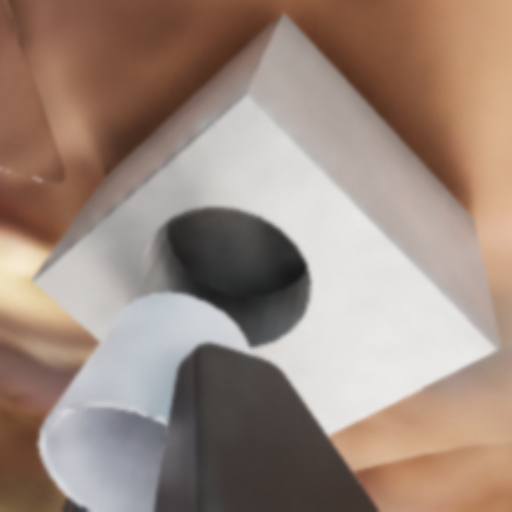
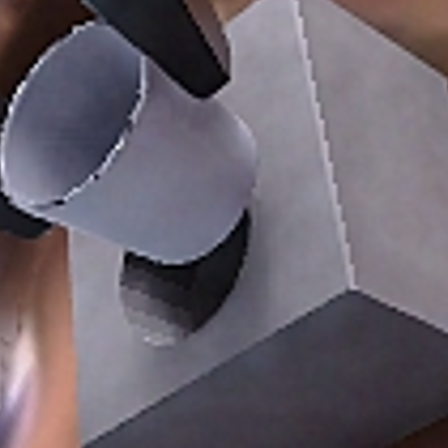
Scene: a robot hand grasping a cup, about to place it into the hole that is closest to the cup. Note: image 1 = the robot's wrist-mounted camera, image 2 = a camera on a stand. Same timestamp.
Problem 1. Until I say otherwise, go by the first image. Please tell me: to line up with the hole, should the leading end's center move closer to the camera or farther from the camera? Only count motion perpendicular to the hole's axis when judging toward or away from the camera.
closer

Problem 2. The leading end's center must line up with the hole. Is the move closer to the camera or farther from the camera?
closer

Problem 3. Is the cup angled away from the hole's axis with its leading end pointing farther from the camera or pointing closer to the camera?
closer

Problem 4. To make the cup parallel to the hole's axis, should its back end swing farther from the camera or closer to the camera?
closer

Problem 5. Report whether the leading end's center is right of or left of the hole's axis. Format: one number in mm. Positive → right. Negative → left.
-2

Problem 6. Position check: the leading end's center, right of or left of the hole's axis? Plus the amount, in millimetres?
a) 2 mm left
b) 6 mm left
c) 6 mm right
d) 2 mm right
a
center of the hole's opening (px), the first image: (225, 281)
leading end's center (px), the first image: (183, 346)
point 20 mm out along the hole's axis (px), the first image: (189, 391)
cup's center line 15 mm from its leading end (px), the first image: (145, 440)
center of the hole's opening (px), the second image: (182, 252)
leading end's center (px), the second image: (196, 189)
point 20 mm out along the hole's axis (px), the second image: (45, 193)
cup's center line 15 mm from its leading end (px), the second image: (100, 131)
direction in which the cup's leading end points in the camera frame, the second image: [0.65, 0.40, 0.65]
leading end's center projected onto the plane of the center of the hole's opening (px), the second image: (230, 205)
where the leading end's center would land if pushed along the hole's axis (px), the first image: (192, 320)

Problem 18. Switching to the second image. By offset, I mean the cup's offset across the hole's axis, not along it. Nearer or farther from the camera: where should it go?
farther
